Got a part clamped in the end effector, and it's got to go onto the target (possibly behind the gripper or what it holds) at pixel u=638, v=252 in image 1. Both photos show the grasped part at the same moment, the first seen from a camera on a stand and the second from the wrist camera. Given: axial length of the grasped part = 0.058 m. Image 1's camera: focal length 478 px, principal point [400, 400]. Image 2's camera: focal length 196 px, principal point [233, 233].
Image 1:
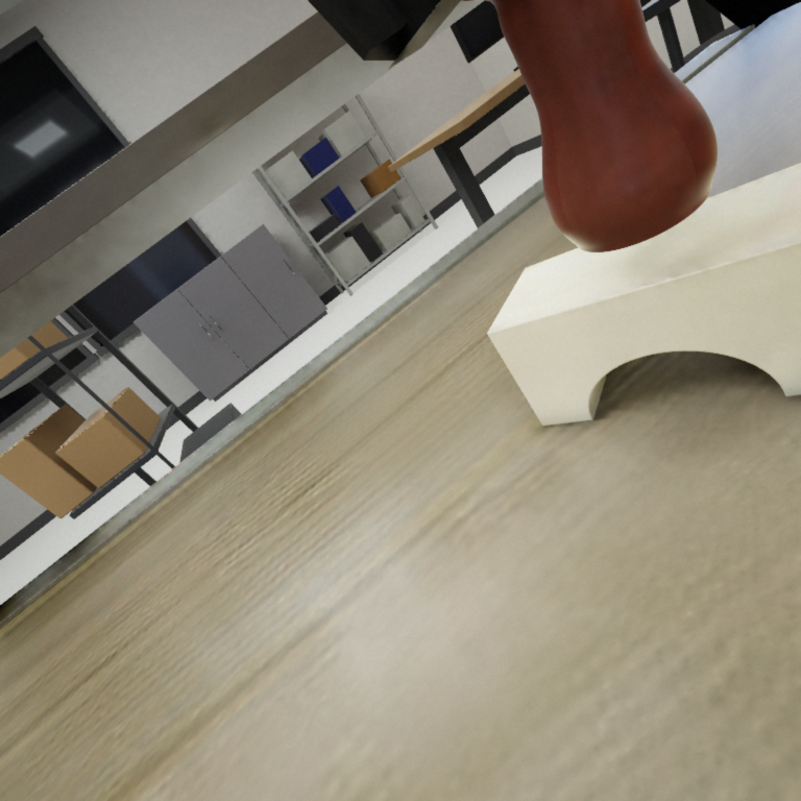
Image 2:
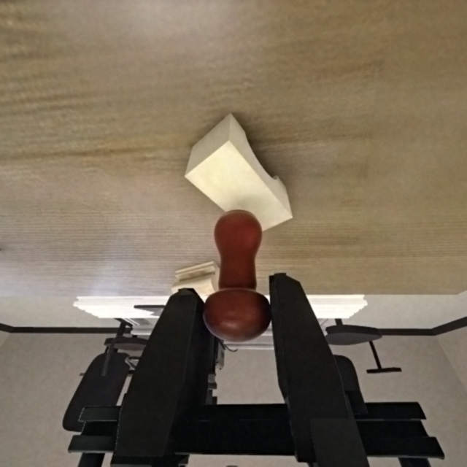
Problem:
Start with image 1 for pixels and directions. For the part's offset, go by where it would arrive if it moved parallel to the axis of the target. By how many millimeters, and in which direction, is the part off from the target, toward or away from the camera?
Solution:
8.4 mm toward the camera
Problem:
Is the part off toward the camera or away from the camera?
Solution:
toward the camera
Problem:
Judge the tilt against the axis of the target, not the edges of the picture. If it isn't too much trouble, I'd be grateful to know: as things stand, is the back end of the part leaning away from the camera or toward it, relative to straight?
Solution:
Toward
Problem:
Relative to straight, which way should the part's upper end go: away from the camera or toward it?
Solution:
Its upper end should go away from the camera.
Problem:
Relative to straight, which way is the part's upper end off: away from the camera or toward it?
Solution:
Its upper end is off toward the camera.
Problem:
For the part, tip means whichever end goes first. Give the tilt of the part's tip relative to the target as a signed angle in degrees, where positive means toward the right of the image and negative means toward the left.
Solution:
-2°
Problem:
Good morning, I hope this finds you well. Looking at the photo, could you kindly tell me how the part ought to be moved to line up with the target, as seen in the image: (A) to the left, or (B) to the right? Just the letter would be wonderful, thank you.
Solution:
A
